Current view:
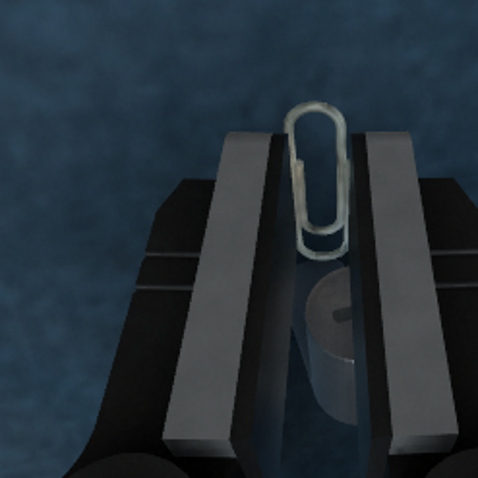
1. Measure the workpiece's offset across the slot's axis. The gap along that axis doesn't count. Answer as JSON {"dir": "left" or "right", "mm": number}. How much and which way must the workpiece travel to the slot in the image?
{"dir": "right", "mm": 5.7}

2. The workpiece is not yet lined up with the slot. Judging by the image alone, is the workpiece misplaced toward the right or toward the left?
Toward the left

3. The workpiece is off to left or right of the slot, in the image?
Left

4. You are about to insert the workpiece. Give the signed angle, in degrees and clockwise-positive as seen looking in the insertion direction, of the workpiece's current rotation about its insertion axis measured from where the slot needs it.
+14.9°

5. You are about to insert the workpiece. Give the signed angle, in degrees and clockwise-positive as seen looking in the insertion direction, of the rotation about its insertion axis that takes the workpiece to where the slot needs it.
-14.9°

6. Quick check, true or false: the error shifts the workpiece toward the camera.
False
